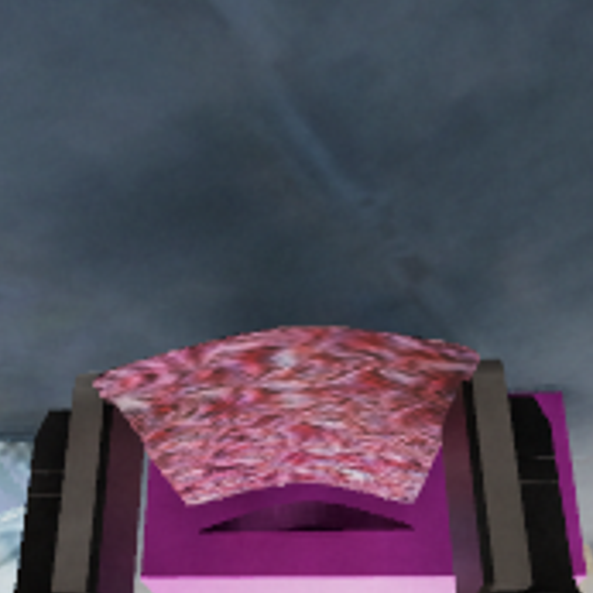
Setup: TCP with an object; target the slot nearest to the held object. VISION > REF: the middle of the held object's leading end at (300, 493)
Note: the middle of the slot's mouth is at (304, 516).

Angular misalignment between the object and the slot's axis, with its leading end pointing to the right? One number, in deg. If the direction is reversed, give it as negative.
0
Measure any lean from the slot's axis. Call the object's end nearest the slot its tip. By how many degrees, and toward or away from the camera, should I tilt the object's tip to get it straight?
6 degrees, toward the camera.
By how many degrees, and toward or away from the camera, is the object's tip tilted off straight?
6 degrees, away from the camera.
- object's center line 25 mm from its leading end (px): (296, 466)
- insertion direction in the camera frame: [0.08, 0.36, 0.93]
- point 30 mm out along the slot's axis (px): (299, 476)
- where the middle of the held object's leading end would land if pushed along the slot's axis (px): (303, 517)
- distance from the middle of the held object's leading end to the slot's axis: 0.4 mm
